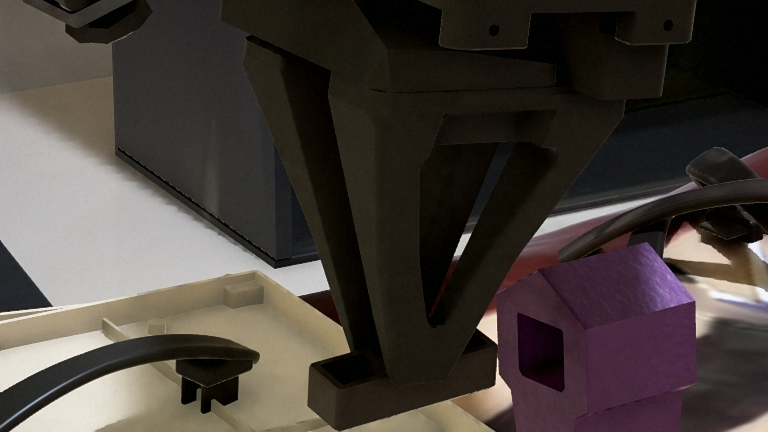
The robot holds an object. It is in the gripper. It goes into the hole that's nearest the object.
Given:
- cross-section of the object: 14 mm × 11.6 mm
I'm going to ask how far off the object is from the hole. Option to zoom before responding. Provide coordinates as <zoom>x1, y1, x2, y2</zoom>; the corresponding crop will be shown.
<zoom>270, 102, 600, 432</zoom>
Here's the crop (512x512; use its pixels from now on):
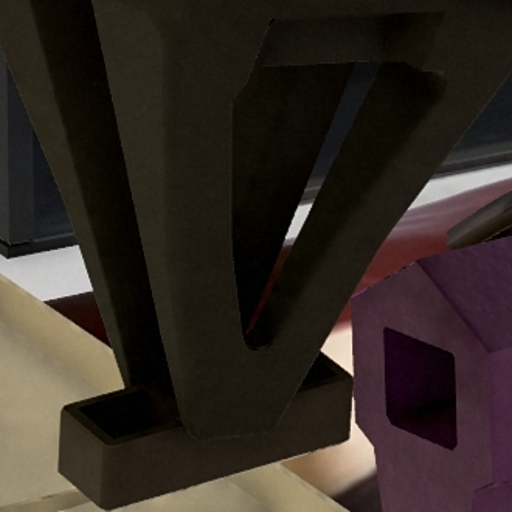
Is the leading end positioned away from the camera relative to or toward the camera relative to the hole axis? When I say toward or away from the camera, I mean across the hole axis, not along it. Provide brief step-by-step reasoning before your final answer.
Leading end at [329, 390], hole at [420, 388]
Gap along the axis ≈ 15.1 mm
Pushed straight in, it lands at [410, 369]
Its miss has a component of 4.2 px away from the camera
Scale that way ≈ 3.67 px/mm
Offset = 4.2 / 3.67 = 1.1 mm
Final answer: away
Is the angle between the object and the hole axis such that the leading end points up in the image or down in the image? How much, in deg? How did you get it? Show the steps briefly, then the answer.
Leading end at [329, 390]
30 mm back along its center line: [161, 438]
If it were straight, that would be at [162, 434]
The difference has a component of 3.5 px down in the image
At about 6.84 px/mm, that's 3.5 / 6.84 = 0.5 mm
Its rear end leans asin(0.5 / 30) = 1° that way, so its leading end points up in the image
Final answer: up, 1°
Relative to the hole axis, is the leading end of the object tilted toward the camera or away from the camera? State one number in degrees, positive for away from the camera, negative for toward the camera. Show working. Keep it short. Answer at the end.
Leading end at [329, 390]
30 mm back along its center line: [161, 438]
If it were straight, that would be at [162, 434]
The difference has a component of 2.5 px away from the camera
At about 3.47 px/mm, that's 2.5 / 3.47 = 0.7 mm
Its rear end leans asin(0.7 / 30) = 1° that way, so its leading end points toward the camera
Final answer: -1
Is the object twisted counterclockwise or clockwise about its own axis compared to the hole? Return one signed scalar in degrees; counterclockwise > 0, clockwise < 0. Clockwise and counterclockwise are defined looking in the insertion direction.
-12
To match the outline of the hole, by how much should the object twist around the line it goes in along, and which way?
Anticlockwise, 12°.
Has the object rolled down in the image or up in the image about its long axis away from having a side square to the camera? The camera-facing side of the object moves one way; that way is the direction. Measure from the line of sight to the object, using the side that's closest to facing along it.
down
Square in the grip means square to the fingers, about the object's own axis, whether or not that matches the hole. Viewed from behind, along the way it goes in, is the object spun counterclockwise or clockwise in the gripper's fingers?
clockwise
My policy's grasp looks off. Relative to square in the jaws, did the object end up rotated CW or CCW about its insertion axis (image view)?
CW
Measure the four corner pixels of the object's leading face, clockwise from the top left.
[305, 336], [358, 377], [353, 444], [300, 403]
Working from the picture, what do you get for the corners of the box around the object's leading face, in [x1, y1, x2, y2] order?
[300, 336, 358, 444]
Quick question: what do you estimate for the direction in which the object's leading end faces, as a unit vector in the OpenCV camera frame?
[0.84, -0.21, 0.50]
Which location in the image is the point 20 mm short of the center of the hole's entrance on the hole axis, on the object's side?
[312, 417]
